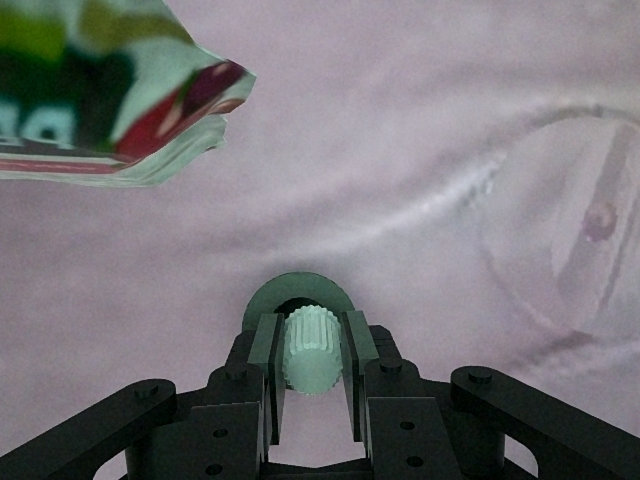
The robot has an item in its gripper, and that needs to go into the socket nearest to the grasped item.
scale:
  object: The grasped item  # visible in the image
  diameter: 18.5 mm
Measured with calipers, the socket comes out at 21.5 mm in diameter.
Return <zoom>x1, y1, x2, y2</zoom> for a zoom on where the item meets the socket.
<zoom>230, 240, 390, 400</zoom>
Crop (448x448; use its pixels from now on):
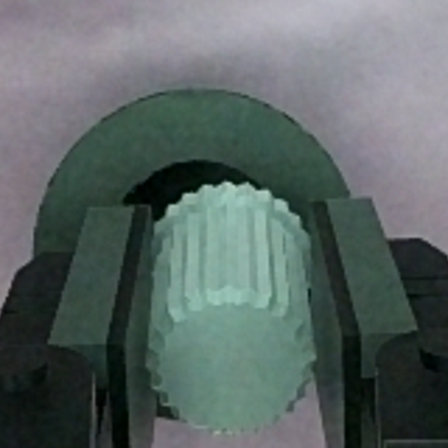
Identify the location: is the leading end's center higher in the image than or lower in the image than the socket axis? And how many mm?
0 mm
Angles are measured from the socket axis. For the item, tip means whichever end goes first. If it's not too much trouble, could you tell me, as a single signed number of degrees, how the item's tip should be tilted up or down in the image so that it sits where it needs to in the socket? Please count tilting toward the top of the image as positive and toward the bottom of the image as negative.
-23°
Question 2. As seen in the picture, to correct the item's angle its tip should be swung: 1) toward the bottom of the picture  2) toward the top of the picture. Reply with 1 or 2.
1
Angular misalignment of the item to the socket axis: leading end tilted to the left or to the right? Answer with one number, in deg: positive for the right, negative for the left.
0
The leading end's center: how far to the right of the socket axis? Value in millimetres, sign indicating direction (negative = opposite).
4
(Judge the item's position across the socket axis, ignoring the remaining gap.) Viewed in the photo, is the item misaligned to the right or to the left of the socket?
Right
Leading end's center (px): (229, 257)
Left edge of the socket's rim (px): (104, 253)
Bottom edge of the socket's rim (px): (196, 347)
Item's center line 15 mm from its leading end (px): (230, 324)
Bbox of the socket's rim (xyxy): [104, 159, 290, 347]
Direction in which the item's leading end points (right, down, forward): [-0.02, -0.28, 0.96]
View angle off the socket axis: 4 degrees
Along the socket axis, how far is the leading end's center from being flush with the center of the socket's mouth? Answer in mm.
Hard to tell from nearly end-on: about 0 to 9 mm. A side view would settle it.
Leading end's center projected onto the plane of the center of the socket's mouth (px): (228, 253)
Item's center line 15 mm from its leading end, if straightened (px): (230, 267)
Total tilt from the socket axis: 23 degrees
